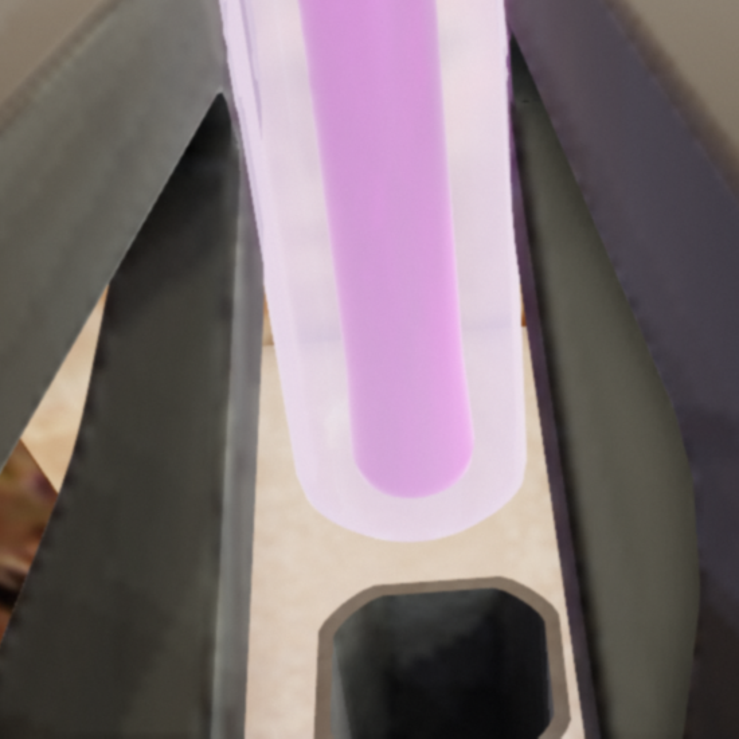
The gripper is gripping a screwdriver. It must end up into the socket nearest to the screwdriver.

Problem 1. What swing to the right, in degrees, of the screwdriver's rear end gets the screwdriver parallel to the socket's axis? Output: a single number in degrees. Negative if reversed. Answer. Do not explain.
-0.5

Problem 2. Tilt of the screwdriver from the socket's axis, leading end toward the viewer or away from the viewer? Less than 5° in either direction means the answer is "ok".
ok

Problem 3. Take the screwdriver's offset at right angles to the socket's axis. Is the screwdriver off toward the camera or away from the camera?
away from the camera
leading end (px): (416, 481)
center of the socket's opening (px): (440, 674)
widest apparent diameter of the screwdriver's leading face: 200 px
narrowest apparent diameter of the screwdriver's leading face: 137 px
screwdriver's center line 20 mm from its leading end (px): (393, 261)
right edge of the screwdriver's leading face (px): (517, 470)
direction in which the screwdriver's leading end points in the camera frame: [0.06, 0.78, 0.63]
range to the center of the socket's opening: 12.3 cm
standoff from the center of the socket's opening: 16.3 mm
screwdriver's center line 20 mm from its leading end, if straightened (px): (391, 263)
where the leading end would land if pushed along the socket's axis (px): (433, 626)
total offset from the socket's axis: 4.9 mm
